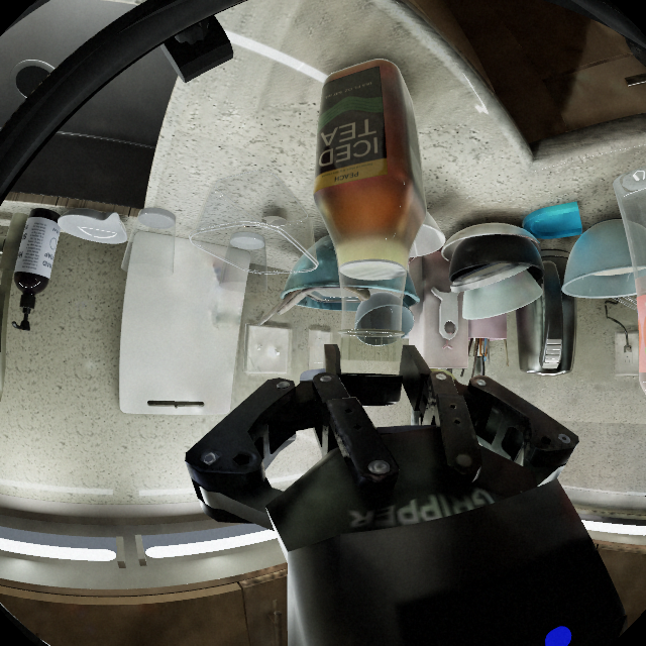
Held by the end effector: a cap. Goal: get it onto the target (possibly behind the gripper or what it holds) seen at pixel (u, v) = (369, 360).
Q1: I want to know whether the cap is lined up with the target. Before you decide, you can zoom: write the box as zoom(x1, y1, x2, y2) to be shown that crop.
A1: zoom(310, 310, 430, 430)
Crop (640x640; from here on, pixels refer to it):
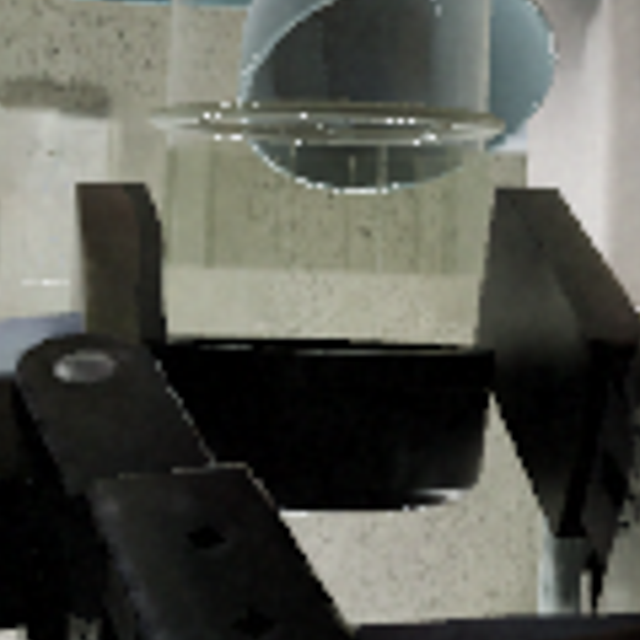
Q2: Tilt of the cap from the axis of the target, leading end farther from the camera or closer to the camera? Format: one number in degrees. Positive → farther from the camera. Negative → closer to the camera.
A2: 2
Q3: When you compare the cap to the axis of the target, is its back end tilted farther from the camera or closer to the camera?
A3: closer
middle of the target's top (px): (318, 271)
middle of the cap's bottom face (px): (313, 343)
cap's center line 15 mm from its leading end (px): (306, 481)
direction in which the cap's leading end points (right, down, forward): [0.05, -0.99, 0.13]
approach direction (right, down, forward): [0.04, -0.99, 0.10]
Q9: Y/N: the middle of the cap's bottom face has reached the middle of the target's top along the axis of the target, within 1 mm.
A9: no
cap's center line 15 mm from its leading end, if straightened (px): (306, 480)
